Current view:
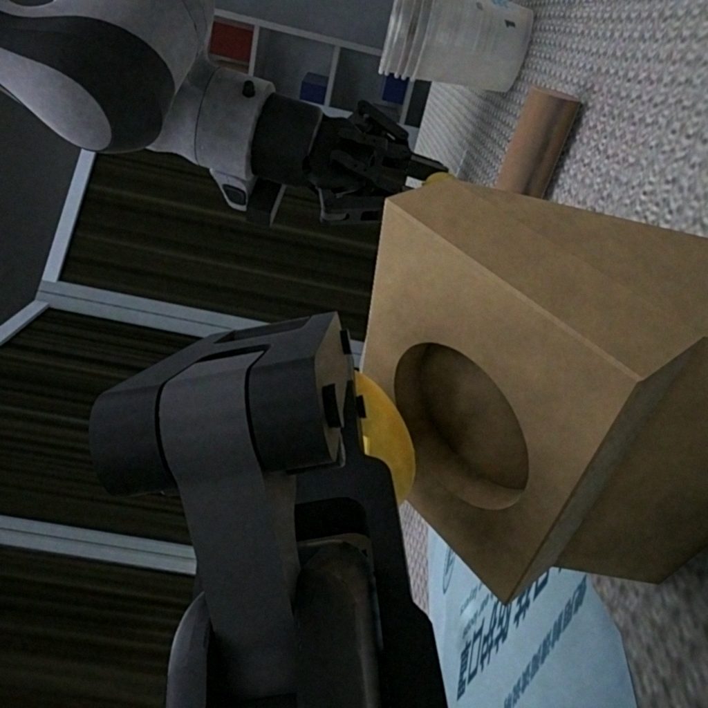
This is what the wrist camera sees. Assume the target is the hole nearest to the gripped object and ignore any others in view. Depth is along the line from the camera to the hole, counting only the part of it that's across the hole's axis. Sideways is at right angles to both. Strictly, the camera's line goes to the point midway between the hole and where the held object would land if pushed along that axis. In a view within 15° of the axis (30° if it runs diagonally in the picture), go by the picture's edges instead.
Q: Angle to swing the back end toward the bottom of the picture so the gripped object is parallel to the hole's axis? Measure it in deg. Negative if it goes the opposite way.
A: 0
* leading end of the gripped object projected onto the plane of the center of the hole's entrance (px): [397, 414]
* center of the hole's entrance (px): [454, 427]
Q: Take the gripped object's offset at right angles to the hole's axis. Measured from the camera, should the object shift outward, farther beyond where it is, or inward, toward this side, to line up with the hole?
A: Inward
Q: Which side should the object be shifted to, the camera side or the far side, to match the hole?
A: The camera side, 22.1 mm.
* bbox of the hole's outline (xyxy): [394, 342, 528, 509]
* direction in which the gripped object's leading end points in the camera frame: [0.79, -0.38, 0.48]
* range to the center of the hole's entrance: 16.2 cm
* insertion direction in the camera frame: [0.79, -0.38, 0.49]
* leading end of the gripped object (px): [375, 426]
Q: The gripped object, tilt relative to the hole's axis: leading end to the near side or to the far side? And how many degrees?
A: near side, 1°
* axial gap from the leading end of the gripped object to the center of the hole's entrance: 8.3 mm
